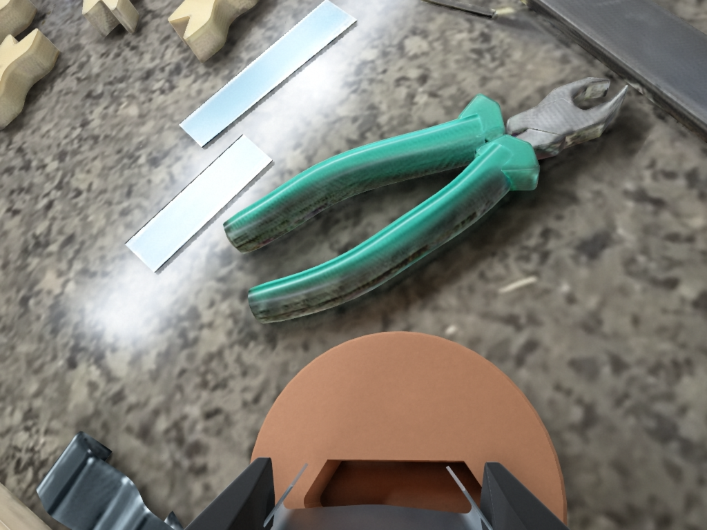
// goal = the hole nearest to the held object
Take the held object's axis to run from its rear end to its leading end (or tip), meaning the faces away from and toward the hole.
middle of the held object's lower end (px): (376, 489)
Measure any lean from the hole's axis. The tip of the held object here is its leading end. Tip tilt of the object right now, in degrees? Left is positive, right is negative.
+11°
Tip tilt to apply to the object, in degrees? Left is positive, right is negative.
-11°
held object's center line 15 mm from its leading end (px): (376, 506)
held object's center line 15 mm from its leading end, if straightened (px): (362, 490)
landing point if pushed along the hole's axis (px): (383, 488)
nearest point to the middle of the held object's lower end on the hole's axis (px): (388, 487)
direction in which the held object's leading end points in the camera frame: [0.04, 0.20, 0.98]
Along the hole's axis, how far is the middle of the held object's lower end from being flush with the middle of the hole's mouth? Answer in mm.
Hard to tell when looking along the axis: roughly 5 to 20 mm. A look from the side would settle it.
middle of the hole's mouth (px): (393, 487)
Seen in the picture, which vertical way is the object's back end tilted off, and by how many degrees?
Down, 12°
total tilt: 16 degrees
